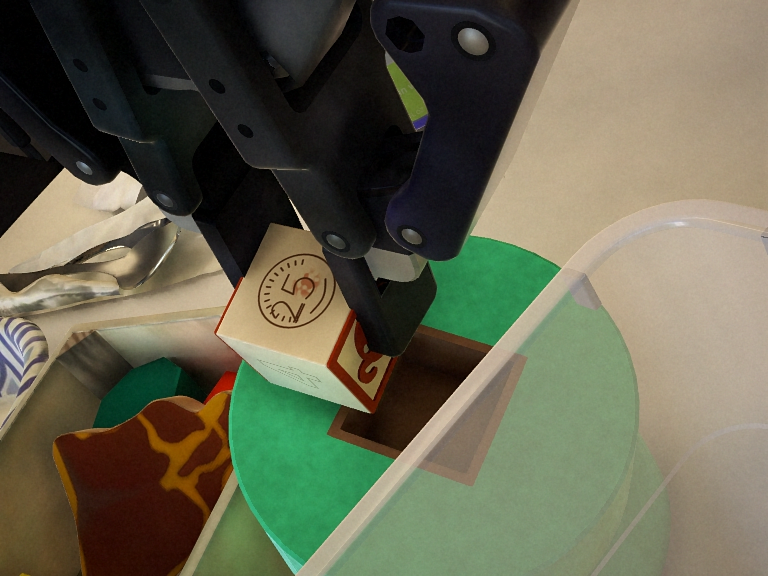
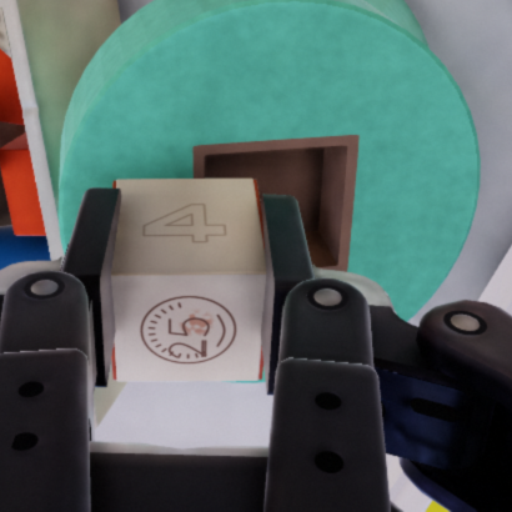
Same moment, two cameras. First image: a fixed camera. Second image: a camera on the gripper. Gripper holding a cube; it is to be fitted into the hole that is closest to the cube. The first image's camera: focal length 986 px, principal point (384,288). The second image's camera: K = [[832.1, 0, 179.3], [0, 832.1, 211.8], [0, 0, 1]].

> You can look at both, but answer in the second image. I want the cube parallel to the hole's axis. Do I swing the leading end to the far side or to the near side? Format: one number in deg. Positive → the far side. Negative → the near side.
8
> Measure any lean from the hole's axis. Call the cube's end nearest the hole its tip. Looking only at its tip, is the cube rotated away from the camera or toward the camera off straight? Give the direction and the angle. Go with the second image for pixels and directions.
Toward the camera, 8°
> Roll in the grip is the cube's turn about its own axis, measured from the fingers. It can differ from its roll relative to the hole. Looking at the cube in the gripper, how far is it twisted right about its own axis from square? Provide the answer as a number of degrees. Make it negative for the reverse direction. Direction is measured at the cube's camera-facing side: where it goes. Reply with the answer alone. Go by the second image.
-1
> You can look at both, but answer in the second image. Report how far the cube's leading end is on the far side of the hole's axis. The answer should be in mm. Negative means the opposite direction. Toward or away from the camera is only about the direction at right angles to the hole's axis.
-8
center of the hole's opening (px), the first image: (428,395)
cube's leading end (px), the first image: (343,344)
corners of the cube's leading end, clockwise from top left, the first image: (315,279), (420,305), (374,415), (267,382)
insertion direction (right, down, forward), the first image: [0.14, 0.56, 0.81]
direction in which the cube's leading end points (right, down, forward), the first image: [0.32, 0.44, 0.84]
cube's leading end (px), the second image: (184,232)
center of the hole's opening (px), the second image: (274,212)
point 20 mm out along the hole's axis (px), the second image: (294,256)
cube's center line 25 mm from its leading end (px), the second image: (185,313)
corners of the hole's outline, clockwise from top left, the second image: (203,154), (347,145), (338,265), (204,276)
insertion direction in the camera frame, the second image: [-0.11, -0.45, 0.89]
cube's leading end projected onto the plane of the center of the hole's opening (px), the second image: (179,213)
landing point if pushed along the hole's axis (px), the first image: (350,363)
